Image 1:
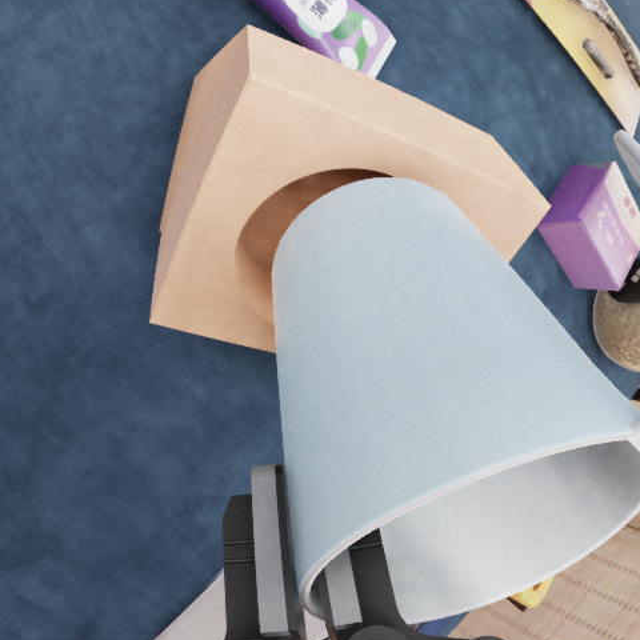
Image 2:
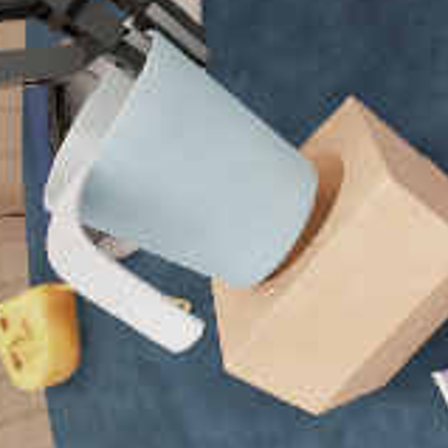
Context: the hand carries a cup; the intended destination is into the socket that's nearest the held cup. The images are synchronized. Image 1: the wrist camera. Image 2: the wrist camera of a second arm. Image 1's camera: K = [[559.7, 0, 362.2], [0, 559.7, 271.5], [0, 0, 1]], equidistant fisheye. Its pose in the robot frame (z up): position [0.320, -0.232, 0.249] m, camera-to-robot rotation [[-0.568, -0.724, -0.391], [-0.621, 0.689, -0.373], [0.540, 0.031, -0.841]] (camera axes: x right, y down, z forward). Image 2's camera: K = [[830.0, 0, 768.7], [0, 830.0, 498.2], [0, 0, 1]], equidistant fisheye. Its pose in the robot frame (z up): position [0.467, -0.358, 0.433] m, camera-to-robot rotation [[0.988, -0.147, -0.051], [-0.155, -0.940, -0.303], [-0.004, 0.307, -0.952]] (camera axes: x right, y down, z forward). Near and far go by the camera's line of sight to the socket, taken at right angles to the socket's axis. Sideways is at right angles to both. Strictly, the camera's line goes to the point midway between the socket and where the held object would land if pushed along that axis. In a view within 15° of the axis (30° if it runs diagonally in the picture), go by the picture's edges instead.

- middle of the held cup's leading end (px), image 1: (372, 264)
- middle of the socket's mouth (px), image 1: (340, 261)
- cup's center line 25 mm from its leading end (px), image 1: (393, 315)
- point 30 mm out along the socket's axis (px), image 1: (356, 323)
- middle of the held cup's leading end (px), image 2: (272, 224)
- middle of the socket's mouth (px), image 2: (291, 215)
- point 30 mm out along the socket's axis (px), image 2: (245, 182)
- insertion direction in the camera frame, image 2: [0.36, 0.28, 0.89]
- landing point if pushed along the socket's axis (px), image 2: (285, 233)
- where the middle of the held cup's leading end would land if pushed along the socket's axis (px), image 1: (367, 249)
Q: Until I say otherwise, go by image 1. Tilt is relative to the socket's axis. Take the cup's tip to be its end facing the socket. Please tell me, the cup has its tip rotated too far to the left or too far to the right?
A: Too far to the left.
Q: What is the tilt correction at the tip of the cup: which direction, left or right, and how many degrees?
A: Right, 3°
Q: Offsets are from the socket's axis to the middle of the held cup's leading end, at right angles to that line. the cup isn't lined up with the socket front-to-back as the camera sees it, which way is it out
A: forward, toward the camera
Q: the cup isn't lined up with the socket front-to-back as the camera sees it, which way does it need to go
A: back, away from the camera
